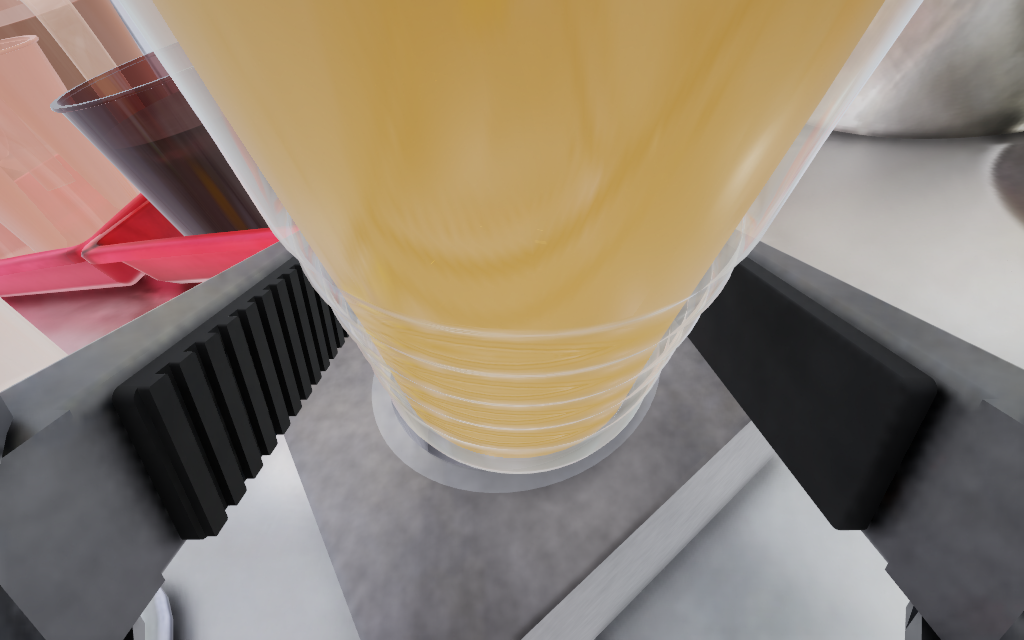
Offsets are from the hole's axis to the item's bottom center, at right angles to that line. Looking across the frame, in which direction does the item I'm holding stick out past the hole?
To the right.
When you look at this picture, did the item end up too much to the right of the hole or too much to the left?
right
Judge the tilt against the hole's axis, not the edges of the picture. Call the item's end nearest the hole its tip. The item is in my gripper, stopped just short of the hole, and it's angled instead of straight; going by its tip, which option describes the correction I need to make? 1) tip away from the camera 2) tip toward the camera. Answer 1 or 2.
2
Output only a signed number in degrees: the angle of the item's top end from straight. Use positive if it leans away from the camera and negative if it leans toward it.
-9
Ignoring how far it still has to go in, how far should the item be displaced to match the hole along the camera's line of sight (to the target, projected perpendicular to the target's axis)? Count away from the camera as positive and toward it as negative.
+9 mm
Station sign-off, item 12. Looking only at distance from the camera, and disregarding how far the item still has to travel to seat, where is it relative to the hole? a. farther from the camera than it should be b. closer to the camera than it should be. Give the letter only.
b
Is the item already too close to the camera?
Yes
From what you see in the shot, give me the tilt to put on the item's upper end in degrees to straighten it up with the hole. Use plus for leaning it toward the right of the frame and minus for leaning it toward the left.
-8°
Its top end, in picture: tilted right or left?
right
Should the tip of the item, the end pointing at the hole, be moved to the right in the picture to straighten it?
Yes
